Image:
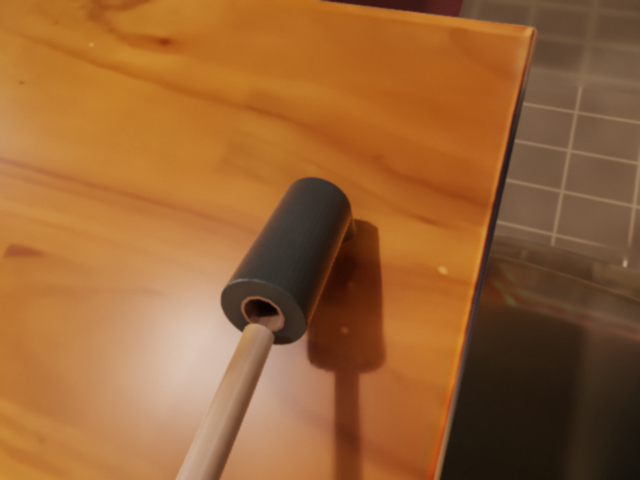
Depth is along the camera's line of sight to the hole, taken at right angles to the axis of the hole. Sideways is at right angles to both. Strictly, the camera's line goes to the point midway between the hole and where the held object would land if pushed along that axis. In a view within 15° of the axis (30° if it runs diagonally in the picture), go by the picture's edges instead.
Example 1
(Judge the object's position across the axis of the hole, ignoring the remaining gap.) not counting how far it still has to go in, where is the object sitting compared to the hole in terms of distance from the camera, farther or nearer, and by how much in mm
farther, 1.2 mm
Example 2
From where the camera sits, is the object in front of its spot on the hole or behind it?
behind
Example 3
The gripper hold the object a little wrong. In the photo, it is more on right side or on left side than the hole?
Right side
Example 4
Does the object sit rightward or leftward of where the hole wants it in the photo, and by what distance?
Rightward, 1.7 mm
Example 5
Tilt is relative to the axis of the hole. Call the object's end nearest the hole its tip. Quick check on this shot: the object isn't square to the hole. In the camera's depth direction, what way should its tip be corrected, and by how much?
Away from the camera, 2.7°
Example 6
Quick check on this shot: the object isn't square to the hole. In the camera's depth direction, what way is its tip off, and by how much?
Toward the camera, 2.7°
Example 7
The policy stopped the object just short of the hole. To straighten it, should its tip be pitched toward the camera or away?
Its tip should be pitched away from the camera.
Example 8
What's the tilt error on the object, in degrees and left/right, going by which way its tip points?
2.5° left
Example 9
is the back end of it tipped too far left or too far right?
right
